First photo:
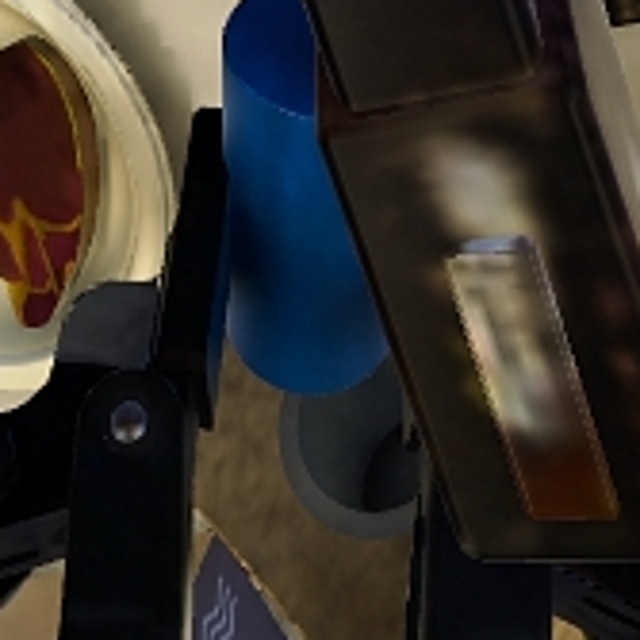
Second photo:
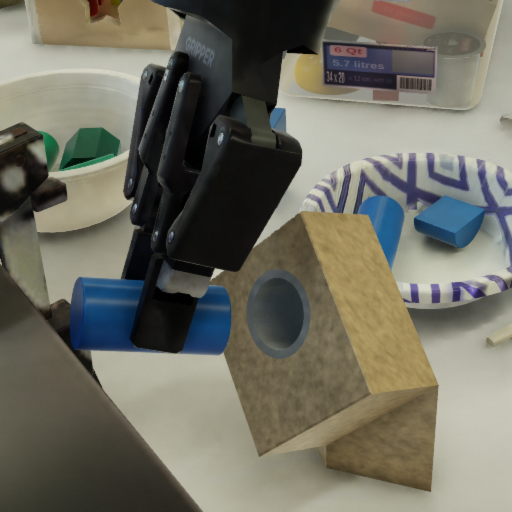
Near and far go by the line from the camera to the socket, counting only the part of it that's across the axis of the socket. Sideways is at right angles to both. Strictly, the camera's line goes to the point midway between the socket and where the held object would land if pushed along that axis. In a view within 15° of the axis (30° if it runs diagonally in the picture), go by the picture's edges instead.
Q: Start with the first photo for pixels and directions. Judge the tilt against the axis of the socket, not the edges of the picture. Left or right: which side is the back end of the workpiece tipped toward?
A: Right
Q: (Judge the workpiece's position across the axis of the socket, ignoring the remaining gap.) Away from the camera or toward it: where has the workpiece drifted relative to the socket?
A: Away from it
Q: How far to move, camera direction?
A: 1.7 mm toward the camera.
